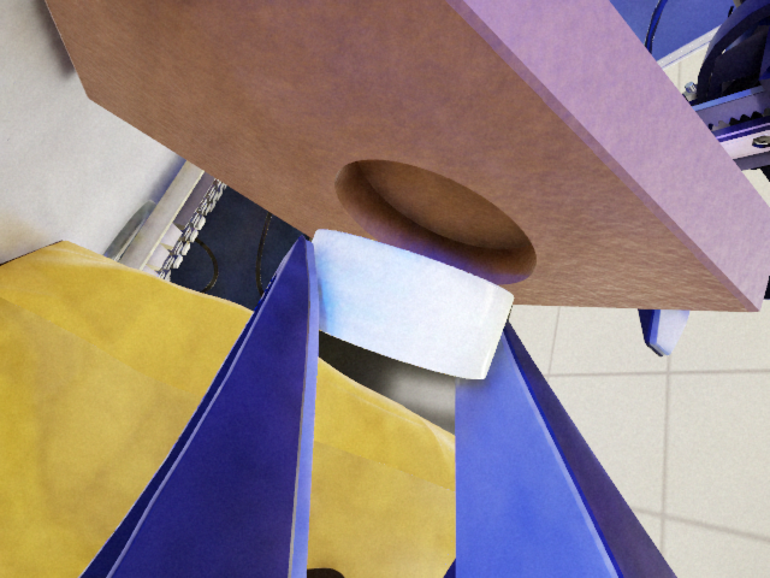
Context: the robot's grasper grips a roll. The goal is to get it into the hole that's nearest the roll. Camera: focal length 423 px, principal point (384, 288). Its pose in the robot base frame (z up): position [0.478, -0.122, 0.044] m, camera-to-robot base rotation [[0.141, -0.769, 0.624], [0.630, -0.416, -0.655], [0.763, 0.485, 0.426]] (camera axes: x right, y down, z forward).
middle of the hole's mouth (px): (430, 232)
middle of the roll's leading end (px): (414, 264)
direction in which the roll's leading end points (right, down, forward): [0.32, -0.95, 0.01]
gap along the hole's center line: 9 mm
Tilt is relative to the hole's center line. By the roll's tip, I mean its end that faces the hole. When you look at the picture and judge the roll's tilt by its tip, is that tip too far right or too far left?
The tip is too far left.
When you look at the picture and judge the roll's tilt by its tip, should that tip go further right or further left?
The tip should go further right.
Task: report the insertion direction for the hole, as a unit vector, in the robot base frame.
[0.87, 0.49, 0.00]
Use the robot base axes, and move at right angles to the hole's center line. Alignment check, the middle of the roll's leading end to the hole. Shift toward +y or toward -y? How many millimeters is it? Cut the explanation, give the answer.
1 mm -y
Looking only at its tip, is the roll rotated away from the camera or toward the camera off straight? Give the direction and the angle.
Toward the camera, 12°
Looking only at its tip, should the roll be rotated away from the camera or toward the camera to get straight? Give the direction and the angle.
Away from the camera, 12°
